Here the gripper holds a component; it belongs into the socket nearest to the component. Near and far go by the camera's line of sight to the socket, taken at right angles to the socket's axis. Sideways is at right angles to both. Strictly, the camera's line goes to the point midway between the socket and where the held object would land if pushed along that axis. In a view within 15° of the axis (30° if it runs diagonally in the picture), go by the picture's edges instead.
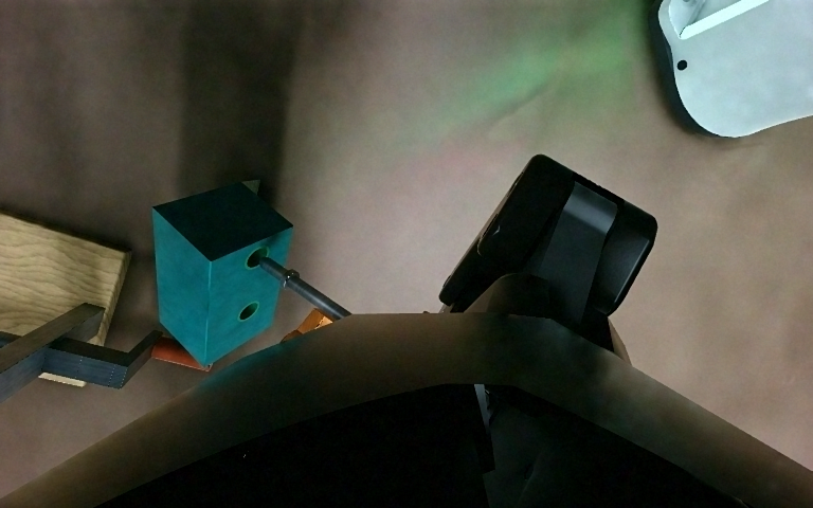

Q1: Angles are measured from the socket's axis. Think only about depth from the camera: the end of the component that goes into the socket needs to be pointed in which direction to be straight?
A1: Toward the camera
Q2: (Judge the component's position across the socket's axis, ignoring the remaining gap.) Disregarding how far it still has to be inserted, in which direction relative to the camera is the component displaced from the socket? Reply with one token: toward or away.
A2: toward
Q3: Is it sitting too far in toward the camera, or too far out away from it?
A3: Too far in toward the camera
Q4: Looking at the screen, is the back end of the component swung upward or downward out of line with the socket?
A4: upward
